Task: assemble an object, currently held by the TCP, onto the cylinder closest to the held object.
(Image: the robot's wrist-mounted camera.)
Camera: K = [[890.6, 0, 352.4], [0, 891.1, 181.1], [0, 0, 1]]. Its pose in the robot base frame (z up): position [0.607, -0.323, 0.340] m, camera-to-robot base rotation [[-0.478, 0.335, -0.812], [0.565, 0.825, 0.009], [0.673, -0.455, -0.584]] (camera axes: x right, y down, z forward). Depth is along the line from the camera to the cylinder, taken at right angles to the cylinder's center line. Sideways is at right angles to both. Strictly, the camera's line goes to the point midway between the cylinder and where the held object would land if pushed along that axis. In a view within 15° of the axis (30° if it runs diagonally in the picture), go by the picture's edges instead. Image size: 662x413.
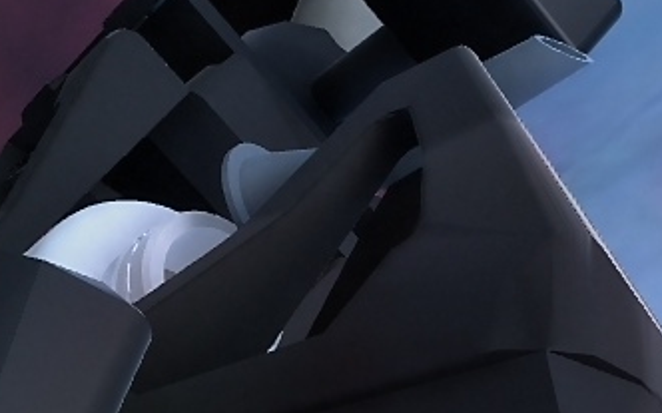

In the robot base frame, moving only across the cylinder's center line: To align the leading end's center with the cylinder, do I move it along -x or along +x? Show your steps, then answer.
Move down in the image ≈ 4.4 mm, along [0.01, 1.00, 0.00]
Move farther from the camera ≈ -8.5 mm, along [-1.00, 0.01, 0.00]
x: 4.4 × 0.01 + -8.5 × -1.0 = 8.5 mm
So: +x
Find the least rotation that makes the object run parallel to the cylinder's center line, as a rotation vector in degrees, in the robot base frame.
[5, 15, 0]
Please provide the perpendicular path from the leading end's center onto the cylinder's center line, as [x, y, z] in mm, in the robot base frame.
[8.5, 4.3, 0.0]
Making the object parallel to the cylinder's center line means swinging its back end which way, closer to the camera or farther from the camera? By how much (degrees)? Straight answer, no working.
Closer, 15°
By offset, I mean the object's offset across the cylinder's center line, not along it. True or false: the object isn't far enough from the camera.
False
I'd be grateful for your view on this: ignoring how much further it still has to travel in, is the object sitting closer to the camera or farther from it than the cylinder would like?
farther
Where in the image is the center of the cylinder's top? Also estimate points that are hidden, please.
[220, 286]
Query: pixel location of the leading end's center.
[273, 214]
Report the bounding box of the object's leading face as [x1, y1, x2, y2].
[221, 146, 319, 285]
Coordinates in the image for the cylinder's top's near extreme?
[163, 327]
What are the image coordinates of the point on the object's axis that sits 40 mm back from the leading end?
[513, 77]
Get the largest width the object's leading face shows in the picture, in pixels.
155 px
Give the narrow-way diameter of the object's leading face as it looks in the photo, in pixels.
69 px
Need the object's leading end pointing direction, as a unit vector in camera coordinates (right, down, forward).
[-0.81, 0.46, 0.36]
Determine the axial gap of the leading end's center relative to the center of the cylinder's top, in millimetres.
8.5 mm
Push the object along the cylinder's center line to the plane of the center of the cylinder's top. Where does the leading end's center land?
[238, 238]
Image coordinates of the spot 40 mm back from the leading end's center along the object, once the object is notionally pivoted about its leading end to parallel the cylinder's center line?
[480, 69]
